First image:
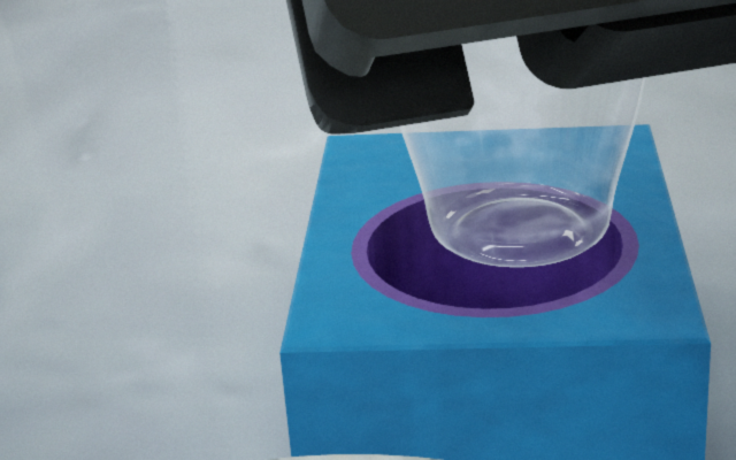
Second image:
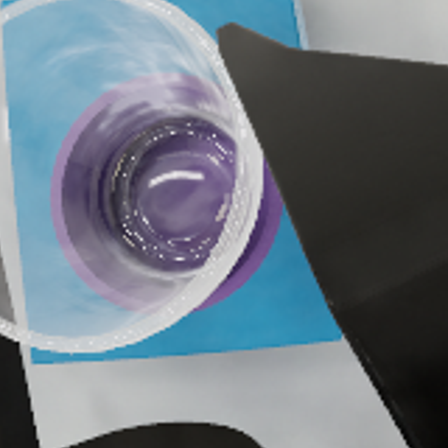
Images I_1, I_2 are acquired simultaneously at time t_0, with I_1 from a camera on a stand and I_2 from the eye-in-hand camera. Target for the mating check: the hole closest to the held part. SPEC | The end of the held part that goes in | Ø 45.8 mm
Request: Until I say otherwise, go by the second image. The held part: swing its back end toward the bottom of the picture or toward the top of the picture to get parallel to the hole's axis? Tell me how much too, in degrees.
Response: Down, 1 degree
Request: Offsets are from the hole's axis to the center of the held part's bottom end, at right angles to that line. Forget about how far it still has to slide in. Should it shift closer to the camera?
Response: No
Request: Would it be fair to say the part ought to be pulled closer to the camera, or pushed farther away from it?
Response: pushed
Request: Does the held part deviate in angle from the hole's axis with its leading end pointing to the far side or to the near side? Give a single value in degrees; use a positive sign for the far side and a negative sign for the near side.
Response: 0
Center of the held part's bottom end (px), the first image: (519, 232)
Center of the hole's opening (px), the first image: (493, 243)
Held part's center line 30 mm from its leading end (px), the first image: (516, 84)
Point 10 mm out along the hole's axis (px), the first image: (492, 197)
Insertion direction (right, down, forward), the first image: [0.07, 0.89, 0.46]
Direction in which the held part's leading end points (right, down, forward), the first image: [0.07, 0.89, 0.45]
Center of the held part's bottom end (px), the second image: (179, 195)
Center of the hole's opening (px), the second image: (160, 192)
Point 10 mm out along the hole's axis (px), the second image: (146, 189)
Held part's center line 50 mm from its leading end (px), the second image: (86, 166)
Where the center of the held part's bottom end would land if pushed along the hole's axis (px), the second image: (182, 196)
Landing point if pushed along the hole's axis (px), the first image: (519, 246)
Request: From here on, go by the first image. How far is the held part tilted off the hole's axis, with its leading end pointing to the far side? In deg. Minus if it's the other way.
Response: -1
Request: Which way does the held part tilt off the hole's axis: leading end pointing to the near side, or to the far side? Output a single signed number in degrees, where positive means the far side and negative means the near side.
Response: -1
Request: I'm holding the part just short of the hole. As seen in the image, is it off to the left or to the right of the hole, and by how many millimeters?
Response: To the right, 5 mm
